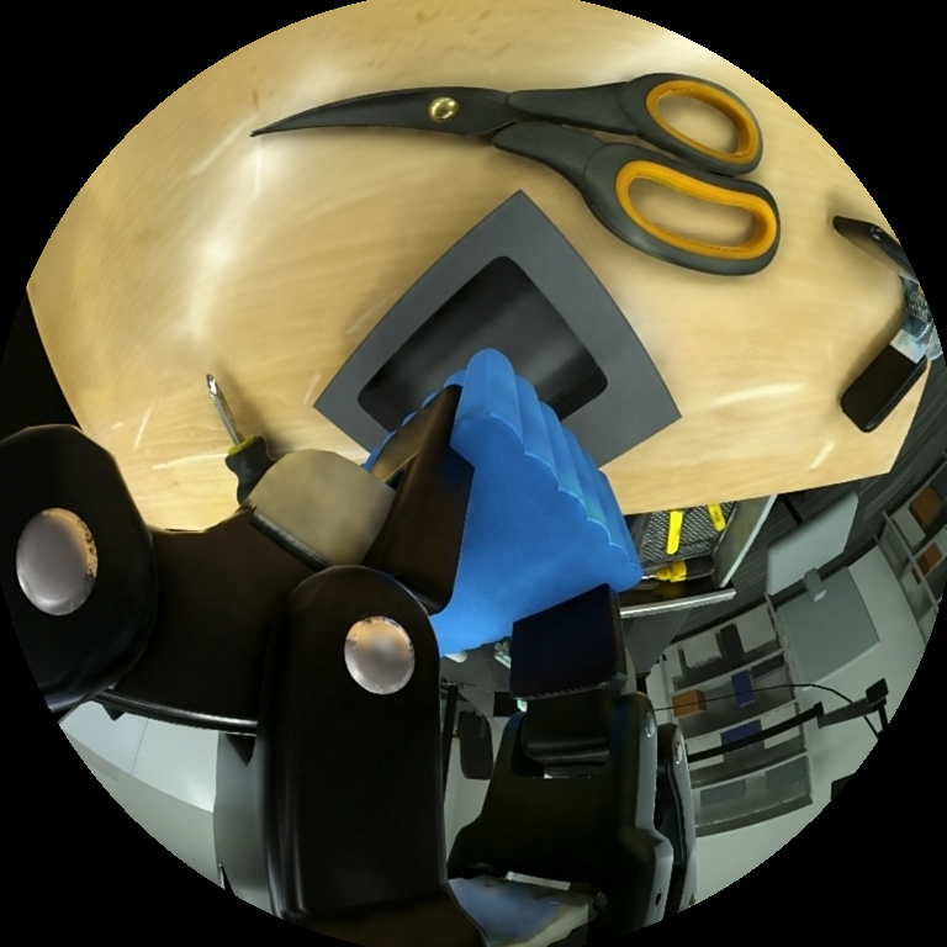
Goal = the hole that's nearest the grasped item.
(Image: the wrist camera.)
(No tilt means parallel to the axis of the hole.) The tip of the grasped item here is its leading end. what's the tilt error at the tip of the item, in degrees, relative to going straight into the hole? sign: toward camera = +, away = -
-2°
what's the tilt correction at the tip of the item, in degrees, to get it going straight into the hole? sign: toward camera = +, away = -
+2°
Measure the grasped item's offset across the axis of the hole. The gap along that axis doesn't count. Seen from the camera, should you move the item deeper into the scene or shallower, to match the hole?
Shallower
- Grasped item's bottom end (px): (459, 494)
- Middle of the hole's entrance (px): (475, 391)
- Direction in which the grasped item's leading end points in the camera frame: [0.06, -0.61, 0.79]
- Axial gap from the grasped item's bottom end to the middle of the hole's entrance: 30.3 mm
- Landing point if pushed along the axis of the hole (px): (470, 429)
